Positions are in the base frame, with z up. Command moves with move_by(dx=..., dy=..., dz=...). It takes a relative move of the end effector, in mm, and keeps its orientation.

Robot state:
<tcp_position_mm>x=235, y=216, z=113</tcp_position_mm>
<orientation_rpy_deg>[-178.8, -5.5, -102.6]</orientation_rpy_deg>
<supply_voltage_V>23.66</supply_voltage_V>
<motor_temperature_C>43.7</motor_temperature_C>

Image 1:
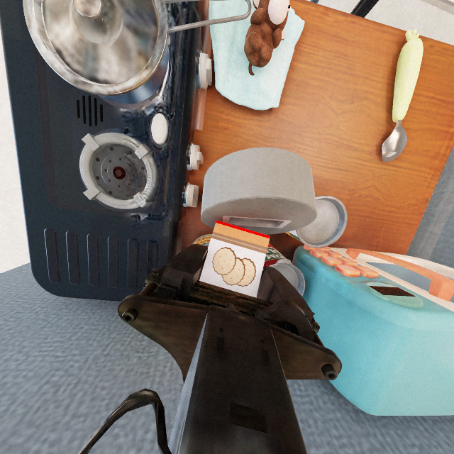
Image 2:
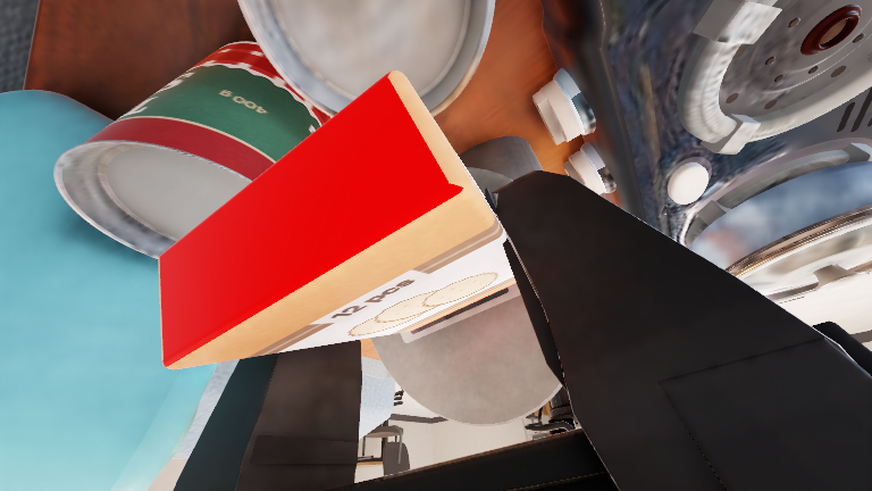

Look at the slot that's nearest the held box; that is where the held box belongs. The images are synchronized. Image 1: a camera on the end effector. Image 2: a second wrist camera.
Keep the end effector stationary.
move_by(dx=0, dy=0, dz=0)
